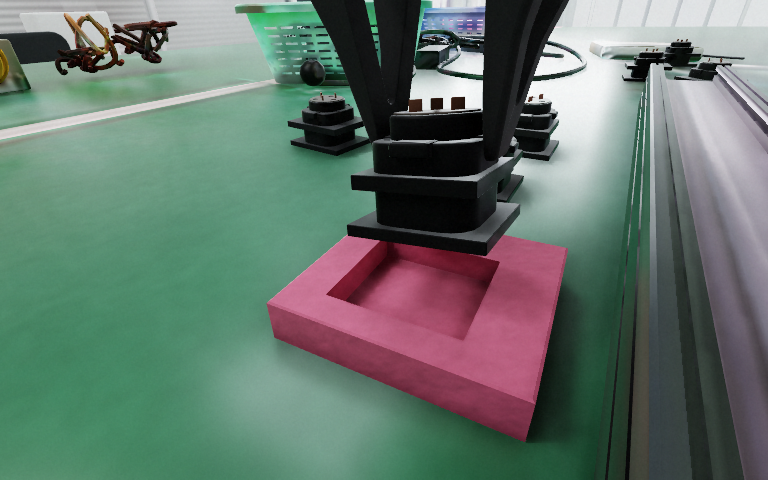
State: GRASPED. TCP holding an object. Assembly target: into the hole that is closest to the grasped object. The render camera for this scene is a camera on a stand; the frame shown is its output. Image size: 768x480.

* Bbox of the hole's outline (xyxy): [325, 234, 500, 341]
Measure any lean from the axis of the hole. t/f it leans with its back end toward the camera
false
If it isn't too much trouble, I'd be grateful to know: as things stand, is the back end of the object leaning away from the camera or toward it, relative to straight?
Away
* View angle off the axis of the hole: 54°
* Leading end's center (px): (437, 224)
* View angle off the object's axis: 72°
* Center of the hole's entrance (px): (417, 277)
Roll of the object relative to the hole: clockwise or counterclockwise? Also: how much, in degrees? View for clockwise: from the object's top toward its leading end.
2° clockwise
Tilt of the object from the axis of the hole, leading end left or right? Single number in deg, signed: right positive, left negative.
3
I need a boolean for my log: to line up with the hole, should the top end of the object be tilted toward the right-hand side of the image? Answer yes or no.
yes
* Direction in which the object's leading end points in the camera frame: [0.05, 0.94, 0.34]
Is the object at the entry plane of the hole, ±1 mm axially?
No
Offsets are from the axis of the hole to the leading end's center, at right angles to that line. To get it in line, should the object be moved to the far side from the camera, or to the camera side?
To the camera side, 6.0 mm.
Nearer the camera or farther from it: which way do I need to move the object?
Nearer the camera.
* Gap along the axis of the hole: 17.4 mm
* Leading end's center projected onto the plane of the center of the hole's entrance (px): (435, 268)
